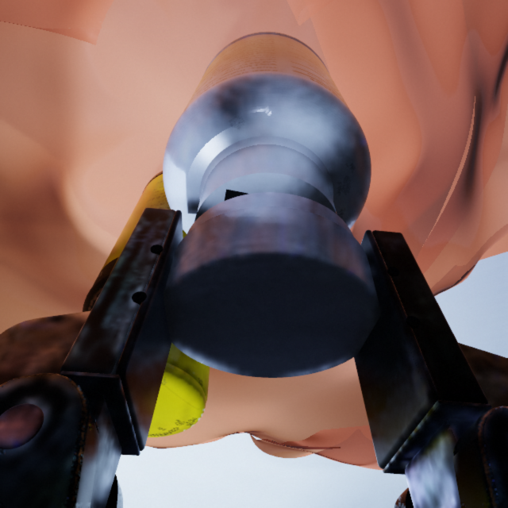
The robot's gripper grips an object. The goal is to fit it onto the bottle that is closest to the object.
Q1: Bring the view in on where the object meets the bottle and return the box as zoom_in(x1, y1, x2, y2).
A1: zoom_in(210, 70, 490, 350)
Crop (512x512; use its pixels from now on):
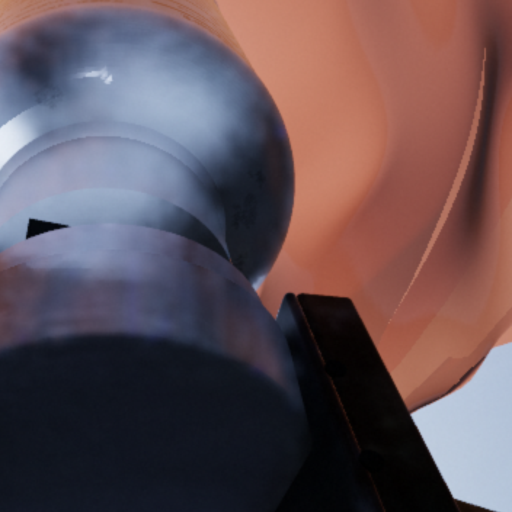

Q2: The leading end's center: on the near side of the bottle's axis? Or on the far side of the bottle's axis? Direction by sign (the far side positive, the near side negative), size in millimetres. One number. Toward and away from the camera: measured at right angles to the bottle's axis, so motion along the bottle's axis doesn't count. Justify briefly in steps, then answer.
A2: Leading end at (107, 352), bottle at (102, 310)
Gap along the axis ≈ 5.3 mm
Pushed straight on, it lands at (107, 324)
Its miss has a component of 14.6 px to the far side
Scale that way ≈ 6.53 px/mm
Offset = 14.6 / 6.53 = 2.2 mm
=> +2.2

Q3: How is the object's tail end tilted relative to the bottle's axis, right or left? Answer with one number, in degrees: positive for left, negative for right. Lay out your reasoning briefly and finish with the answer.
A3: Leading end at (107, 352)
10 mm back along its center line: (106, 421)
If it were straight, that would be at (108, 414)
The difference has a component of 1.5 px left
At about 9.53 px/mm, that's 1.5 / 9.53 = 0.2 mm
Its tail end leans asin(0.2 / 10) = 1° that way, so its leading end points right
=> +1

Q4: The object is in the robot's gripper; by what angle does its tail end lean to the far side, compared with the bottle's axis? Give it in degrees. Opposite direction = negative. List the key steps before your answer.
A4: Leading end at (107, 352)
10 mm back along its center line: (106, 421)
If it were straight, that would be at (108, 414)
The difference has a component of 7.7 px to the far side
At about 6.64 px/mm, that's 7.7 / 6.64 = 1.2 mm
Its tail end leans asin(1.2 / 10) = 7° that way, so its leading end points to the near side
=> +7
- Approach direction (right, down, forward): [0.03, -0.63, 0.78]
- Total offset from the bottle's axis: 2.3 mm
